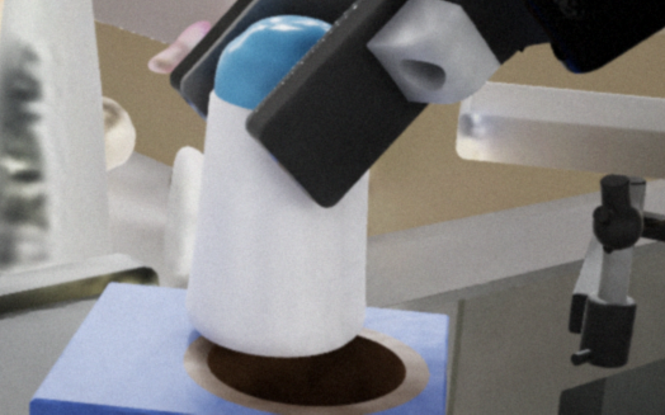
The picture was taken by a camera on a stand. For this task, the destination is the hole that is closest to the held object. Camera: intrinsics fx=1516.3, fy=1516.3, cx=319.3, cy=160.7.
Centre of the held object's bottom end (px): [274, 325]
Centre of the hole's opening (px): [306, 363]
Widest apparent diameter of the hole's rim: 199 px
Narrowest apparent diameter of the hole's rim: 80 px
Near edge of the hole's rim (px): [305, 406]
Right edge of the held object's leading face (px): [359, 331]
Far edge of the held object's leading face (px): [277, 293]
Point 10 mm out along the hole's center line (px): [310, 313]
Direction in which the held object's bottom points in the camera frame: [-0.08, 0.95, 0.29]
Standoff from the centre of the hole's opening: 2.0 mm
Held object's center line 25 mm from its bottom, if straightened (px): [282, 201]
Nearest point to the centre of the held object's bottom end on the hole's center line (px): [307, 353]
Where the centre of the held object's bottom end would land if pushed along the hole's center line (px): [273, 334]
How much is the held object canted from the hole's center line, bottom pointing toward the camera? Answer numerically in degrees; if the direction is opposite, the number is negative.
-1
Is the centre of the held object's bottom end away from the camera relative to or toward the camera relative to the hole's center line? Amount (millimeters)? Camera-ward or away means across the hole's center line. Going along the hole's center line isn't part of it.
12.8 mm away
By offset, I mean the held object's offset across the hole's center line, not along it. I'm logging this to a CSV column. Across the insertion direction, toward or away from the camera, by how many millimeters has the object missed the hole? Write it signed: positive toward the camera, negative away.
-12.8
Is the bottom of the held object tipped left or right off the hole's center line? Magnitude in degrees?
0°
